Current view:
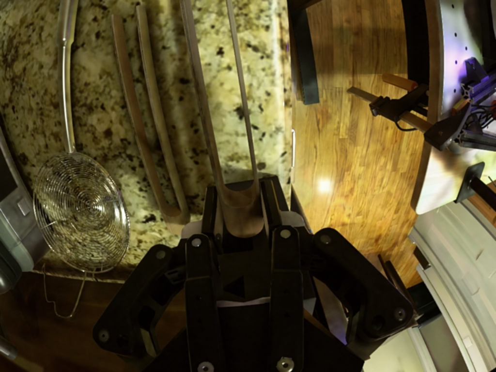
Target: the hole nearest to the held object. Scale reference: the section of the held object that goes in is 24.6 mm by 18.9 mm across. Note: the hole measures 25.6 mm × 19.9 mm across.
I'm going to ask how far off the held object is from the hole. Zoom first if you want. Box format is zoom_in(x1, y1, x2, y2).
zoom_in(170, 120, 350, 300)
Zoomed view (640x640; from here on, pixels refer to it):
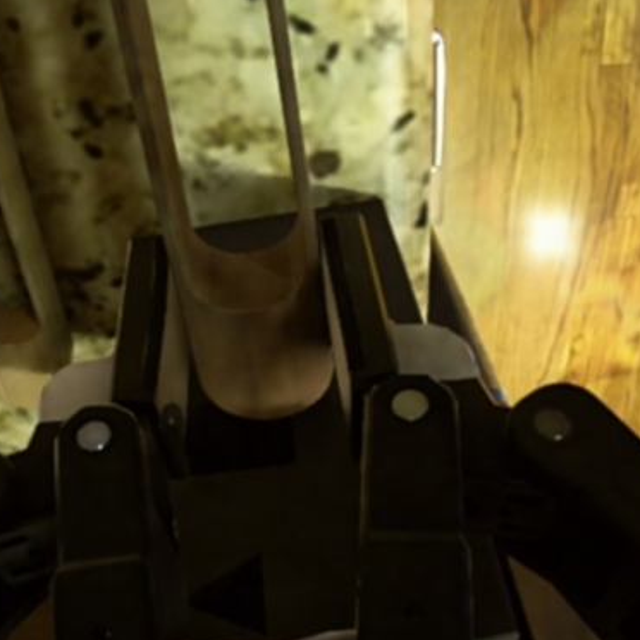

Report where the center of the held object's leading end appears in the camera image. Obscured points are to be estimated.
(272, 387)

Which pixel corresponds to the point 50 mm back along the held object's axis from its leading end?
(230, 163)

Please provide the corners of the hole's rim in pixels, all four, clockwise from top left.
(169, 407), (288, 391), (296, 462), (166, 479)

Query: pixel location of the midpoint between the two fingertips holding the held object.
(250, 262)

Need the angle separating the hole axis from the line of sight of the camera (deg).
43.1°

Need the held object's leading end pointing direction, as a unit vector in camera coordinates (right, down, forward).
[0.13, 0.84, 0.53]

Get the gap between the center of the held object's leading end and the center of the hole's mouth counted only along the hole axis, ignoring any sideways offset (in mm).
7.7 mm

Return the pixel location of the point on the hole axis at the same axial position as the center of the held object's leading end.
(222, 408)

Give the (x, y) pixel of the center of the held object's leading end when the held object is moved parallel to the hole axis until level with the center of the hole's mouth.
(277, 413)

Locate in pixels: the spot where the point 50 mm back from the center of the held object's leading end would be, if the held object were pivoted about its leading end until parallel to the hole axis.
(227, 168)

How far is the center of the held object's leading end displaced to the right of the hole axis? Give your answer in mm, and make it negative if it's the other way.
+10.6

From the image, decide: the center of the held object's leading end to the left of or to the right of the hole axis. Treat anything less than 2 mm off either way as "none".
right

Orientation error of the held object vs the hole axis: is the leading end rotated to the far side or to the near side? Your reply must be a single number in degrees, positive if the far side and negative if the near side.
-1.4

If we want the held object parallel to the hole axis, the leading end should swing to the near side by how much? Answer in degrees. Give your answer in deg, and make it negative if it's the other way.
-1.4

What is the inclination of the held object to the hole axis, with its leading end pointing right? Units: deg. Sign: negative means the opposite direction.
-0.8

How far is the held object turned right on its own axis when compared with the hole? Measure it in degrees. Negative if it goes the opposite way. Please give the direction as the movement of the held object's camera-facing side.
-0.5

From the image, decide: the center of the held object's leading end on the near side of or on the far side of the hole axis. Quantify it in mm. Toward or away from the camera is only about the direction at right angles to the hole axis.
far side, 2.7 mm

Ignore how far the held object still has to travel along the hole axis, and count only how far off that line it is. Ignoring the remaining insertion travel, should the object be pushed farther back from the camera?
No.

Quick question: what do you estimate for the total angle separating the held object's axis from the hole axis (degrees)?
1.6°
